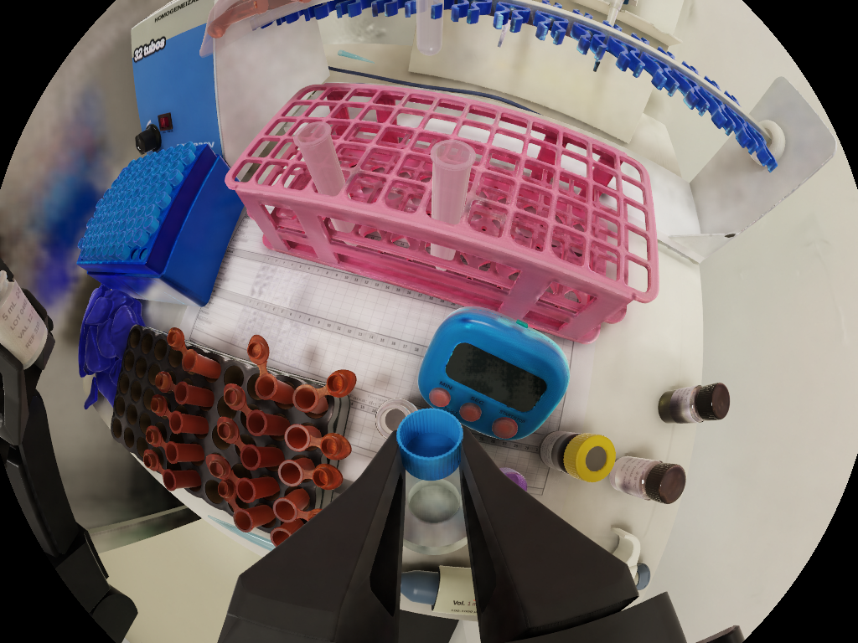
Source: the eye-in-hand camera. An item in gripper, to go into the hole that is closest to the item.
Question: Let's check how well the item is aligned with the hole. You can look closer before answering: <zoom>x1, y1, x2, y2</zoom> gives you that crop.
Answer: <zoom>340, 380, 520, 560</zoom>
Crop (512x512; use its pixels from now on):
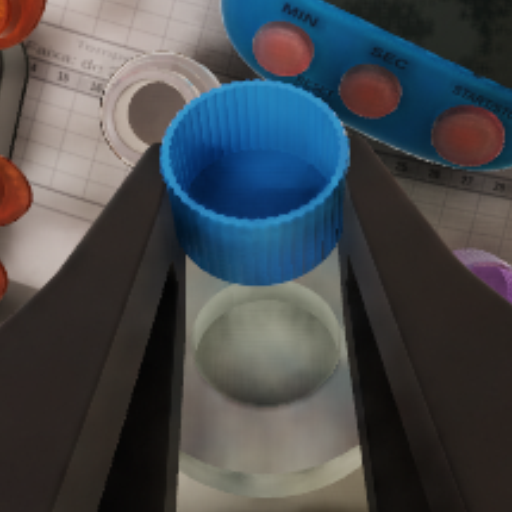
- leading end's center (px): (259, 216)
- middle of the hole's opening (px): (265, 340)
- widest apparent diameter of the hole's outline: 151 px
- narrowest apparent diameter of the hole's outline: 129 px
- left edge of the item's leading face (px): (172, 219)
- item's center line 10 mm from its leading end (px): (255, 170)
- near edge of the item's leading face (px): (262, 290)
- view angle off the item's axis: 33°
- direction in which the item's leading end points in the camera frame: [0.04, 0.84, 0.53]
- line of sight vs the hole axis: 25°
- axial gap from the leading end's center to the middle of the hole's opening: 41 mm
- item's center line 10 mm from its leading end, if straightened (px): (257, 169)
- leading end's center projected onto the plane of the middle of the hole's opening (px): (265, 349)
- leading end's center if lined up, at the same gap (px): (260, 204)
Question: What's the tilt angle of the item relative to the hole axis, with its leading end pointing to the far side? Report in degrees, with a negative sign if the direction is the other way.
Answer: 0
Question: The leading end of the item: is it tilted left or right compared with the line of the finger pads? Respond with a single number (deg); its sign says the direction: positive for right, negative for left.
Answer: 0
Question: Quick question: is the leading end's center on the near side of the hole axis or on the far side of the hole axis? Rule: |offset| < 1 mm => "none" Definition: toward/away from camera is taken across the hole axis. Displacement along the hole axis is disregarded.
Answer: near side
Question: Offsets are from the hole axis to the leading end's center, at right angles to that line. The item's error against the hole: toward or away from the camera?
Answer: Toward
